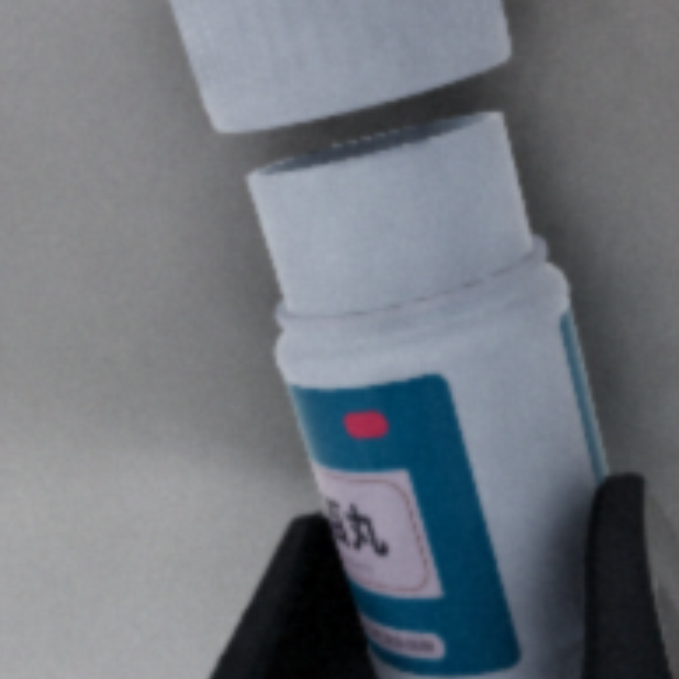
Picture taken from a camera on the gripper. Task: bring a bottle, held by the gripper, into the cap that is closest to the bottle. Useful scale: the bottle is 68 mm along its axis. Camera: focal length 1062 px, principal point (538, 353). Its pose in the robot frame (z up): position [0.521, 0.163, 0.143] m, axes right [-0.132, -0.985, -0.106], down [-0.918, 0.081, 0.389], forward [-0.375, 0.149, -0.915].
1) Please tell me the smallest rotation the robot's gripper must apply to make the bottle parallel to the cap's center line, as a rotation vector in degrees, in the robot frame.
[0, -4, -1]
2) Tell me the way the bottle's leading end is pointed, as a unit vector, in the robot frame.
[0.99, 0.10, -0.07]
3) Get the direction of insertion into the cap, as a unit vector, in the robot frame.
[1.00, 0.09, 0.00]
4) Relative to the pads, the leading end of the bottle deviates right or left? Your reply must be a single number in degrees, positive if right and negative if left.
2
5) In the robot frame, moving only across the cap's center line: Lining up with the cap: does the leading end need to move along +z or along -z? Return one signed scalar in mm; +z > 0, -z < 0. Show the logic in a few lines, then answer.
Move right ≈ 0.5 mm, along [0.09, -0.95, -0.29]
Move farther from the camera ≈ 1.7 mm, along [-0.03, 0.29, -0.96]
z: 0.5 × -0.29 + 1.7 × -0.96 = -1.8 mm
=> -1.8
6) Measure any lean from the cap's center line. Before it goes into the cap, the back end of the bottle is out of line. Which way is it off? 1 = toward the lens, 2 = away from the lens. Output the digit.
1
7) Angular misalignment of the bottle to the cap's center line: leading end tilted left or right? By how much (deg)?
1° right
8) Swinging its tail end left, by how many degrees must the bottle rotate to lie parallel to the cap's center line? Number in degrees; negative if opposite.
-1
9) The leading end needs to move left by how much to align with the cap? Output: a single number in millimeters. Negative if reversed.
-0.5
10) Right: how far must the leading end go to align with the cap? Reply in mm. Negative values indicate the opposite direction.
0.5
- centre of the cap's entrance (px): (364, 90)
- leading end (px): (375, 143)
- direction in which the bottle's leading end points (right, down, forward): [-0.22, -0.93, -0.29]
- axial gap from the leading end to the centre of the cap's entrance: 6.0 mm
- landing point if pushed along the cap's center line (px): (361, 92)
